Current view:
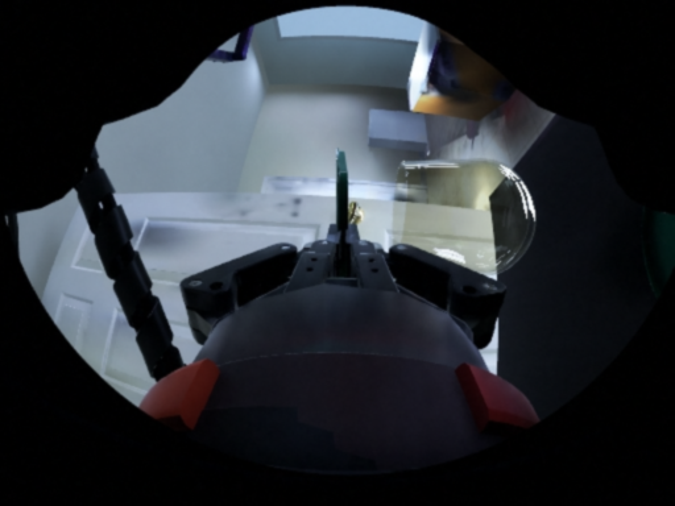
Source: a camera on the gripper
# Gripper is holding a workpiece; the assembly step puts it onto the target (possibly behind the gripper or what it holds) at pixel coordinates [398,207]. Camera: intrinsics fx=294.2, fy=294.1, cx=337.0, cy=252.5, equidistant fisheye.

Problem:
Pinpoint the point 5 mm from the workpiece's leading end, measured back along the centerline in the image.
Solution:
[338, 216]
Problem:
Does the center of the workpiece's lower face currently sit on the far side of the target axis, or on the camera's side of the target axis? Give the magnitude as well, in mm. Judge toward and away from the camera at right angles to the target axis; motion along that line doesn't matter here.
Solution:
Can't tell exactly from this view: probably between 26.0 mm to the camera's side and 3.0 mm to the far side. A closer look or another angle would help.
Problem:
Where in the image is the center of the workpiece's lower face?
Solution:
[345, 216]
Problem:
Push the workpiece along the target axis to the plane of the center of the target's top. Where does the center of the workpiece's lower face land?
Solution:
[398, 220]
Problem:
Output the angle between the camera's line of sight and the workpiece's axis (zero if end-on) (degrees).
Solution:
88
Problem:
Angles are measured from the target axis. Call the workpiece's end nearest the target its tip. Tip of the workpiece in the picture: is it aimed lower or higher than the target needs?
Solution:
higher
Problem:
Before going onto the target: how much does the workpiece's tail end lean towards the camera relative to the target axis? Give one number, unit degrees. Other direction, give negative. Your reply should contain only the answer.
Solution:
+4
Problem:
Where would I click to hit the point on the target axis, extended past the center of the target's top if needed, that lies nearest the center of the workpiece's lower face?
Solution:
[346, 203]
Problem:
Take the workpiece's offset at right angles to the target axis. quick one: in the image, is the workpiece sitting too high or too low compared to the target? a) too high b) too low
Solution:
b
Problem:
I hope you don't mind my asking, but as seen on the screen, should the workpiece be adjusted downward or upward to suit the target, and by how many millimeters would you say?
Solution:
Upward, 9.8 mm
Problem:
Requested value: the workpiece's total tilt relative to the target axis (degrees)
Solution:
6
